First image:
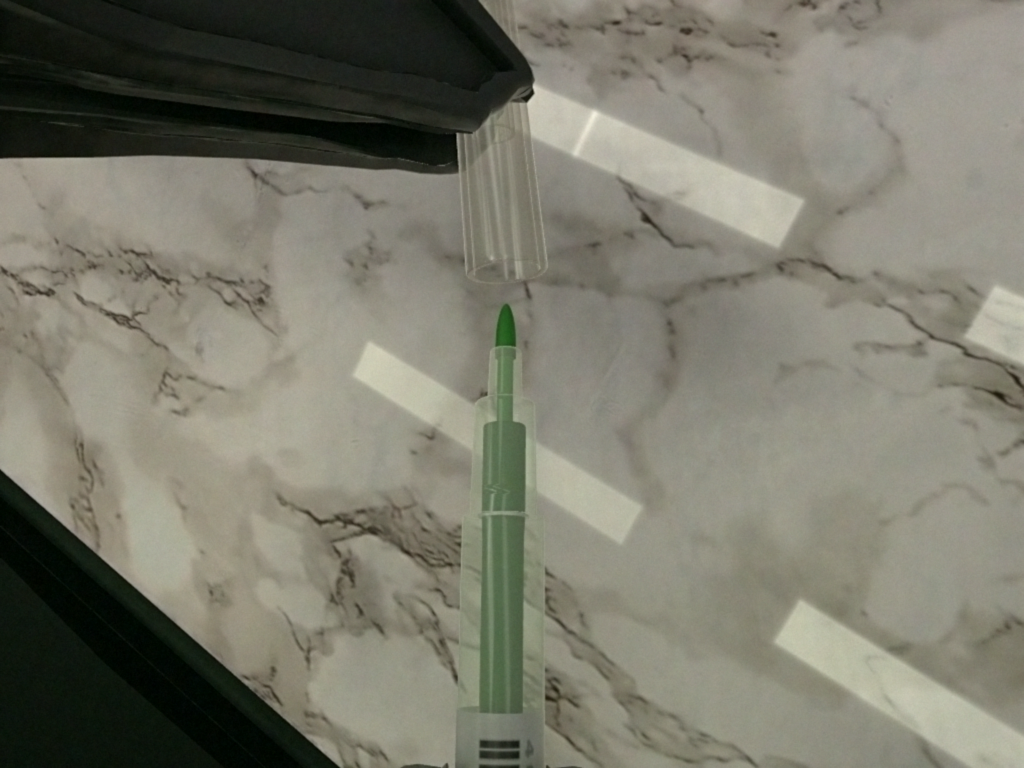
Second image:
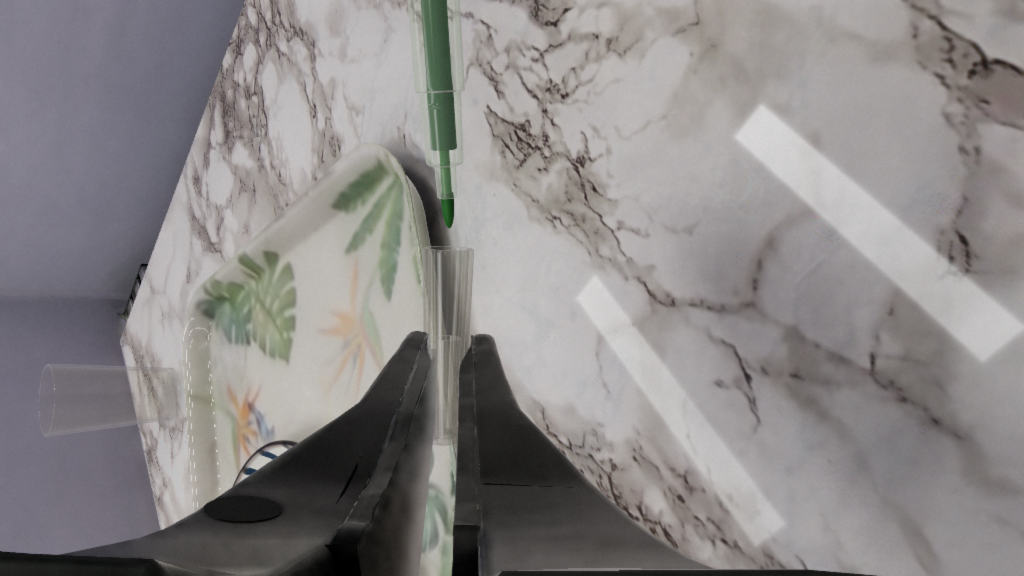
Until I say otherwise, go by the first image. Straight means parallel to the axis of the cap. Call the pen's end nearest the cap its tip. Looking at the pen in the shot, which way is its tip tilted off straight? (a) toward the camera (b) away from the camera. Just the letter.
b
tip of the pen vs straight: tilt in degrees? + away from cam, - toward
+7°
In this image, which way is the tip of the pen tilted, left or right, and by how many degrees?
Right, 6 degrees
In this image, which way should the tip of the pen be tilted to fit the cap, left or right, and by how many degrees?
Left, 6 degrees
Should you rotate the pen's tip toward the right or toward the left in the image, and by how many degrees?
Toward the left, 6°
